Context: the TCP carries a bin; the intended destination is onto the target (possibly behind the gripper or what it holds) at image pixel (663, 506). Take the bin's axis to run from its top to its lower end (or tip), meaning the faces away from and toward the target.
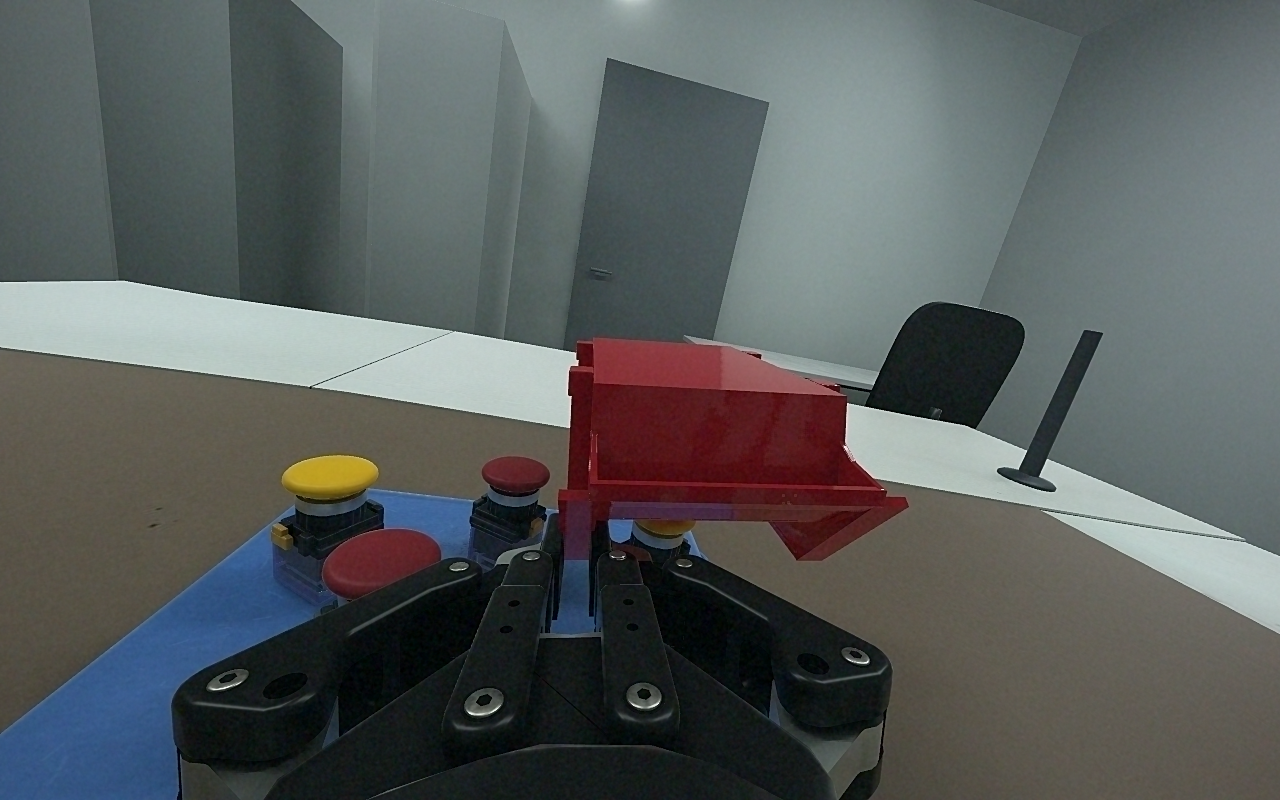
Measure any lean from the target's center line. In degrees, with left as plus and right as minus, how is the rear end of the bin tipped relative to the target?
+7°

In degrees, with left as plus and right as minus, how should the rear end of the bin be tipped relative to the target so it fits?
-7°

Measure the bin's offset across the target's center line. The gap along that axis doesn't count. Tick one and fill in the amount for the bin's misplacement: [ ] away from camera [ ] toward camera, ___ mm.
Away from camera, 2.2 mm

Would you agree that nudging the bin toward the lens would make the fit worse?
No
